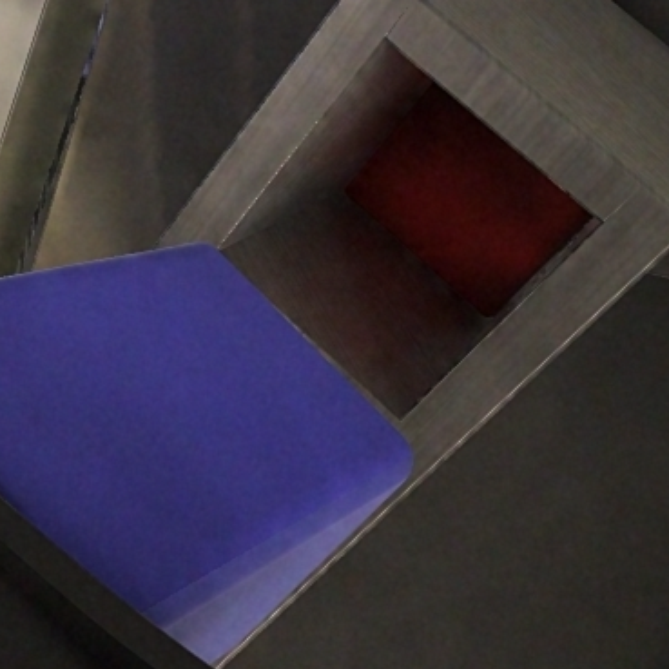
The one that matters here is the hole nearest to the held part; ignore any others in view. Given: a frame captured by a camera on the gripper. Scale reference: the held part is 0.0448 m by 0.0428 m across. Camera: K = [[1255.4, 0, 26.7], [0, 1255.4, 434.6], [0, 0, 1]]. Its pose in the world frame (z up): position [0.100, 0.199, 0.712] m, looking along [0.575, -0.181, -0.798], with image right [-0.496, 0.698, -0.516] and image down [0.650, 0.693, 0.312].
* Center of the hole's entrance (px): [392, 238]
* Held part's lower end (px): [210, 452]
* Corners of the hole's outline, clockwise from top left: [384, 38], [601, 222], [399, 421], [215, 251]
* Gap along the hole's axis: 61 mm
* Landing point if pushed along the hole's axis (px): [346, 342]
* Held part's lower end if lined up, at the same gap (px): [261, 324]

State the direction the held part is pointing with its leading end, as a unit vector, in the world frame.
[0.00, 0.14, -0.99]

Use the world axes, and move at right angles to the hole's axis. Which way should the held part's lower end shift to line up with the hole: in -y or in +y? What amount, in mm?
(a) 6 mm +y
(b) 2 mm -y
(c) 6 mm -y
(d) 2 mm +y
c

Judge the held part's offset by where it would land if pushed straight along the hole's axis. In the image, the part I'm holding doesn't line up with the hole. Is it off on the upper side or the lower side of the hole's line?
lower

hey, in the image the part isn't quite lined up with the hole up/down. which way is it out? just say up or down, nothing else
down

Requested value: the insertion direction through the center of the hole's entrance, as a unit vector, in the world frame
[0.00, 0.00, -1.00]

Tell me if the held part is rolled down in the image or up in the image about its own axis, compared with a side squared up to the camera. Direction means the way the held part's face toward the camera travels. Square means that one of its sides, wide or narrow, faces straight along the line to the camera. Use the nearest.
Up

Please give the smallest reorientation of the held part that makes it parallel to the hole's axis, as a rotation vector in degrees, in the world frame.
[-8, 0, 0]

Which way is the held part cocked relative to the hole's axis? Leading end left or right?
Right

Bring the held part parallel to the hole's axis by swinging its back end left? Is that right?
No

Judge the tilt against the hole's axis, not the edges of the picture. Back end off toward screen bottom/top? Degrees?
Toward screen top, 5°

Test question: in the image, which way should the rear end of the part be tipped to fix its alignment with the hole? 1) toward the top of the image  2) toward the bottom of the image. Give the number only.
2
